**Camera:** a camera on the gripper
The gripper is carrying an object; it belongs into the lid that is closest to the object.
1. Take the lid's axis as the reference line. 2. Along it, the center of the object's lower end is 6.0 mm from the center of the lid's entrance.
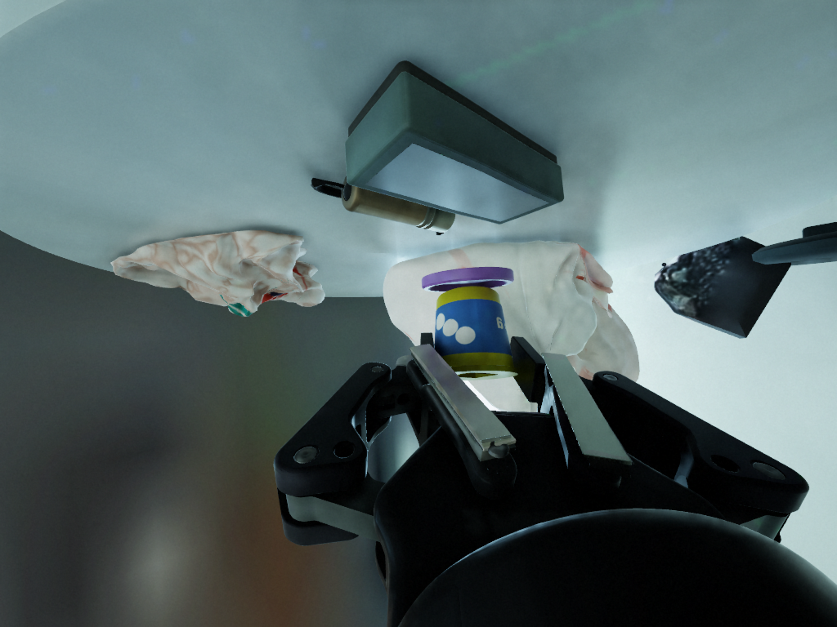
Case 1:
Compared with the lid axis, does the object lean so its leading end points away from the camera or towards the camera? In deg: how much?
Away, 18 degrees
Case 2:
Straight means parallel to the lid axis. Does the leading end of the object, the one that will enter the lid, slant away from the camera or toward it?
away
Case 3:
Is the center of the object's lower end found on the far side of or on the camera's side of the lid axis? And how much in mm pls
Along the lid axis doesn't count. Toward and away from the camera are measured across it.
Hard to tell from this view: probably between 3.0 mm to the far side and 24.0 mm to the far side. A closer look or another angle would help.
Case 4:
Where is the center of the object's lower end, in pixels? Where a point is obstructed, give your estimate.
[467, 298]
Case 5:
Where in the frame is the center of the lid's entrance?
[466, 286]
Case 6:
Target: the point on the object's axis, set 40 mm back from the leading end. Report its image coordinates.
[472, 363]
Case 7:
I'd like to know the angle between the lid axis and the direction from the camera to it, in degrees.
83 degrees
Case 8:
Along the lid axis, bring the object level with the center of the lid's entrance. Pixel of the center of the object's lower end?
[466, 288]
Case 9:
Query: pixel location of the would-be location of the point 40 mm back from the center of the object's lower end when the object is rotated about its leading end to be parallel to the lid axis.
[471, 363]
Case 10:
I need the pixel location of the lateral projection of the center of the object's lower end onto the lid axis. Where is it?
[467, 296]
